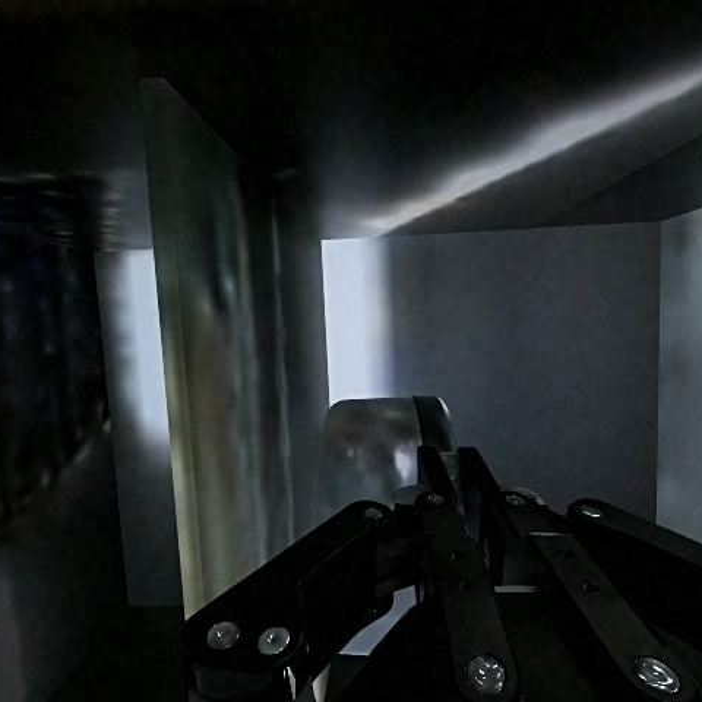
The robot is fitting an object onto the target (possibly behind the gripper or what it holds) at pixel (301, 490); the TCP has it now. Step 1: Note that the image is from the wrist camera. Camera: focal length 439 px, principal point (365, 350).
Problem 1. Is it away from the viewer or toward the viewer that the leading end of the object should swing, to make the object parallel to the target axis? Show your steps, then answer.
If it were straight, the object would be seen about 81° from end-on
It's seen about 86° from end-on
Its tail end leans 86 - 81 = 5° away from the viewer, so its leading end points toward the viewer
=> away
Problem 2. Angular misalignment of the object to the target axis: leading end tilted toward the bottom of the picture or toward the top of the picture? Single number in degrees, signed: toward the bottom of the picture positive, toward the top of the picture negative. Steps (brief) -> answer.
Leading end at (324, 514)
10 mm back along its center line: (343, 514)
If it were straight, that would be at (343, 514)
The difference has a component of 0.4 px toward the bottom of the picture
At about 2.08 px/mm, that's 0.4 / 2.08 = 0.2 mm
Its tail end leans asin(0.2 / 10) = 1° that way, so its leading end points toward the top of the picture
=> -1
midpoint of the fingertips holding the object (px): (444, 471)
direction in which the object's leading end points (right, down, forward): [-1.00, -0.01, -0.02]
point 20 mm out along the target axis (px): (339, 489)
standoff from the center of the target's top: 11.7 mm
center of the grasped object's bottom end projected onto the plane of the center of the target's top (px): (301, 515)
